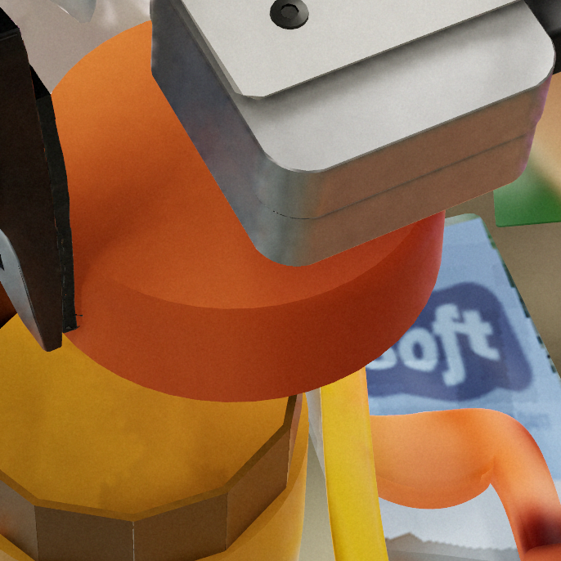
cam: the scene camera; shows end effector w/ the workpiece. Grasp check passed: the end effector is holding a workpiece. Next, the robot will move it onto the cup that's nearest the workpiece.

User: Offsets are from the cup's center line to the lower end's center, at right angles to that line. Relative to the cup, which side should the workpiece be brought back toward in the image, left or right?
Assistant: Left
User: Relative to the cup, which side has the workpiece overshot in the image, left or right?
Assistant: Right
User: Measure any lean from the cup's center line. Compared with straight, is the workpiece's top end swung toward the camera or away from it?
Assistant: The top end is swung away from the camera.
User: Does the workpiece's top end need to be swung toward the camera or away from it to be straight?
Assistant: The top end needs to be swung toward the camera.
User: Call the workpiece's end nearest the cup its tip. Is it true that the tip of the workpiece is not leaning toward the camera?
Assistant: No
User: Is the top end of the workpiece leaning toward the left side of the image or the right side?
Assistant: Left side
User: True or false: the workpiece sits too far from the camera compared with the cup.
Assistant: True
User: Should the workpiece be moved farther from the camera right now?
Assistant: No
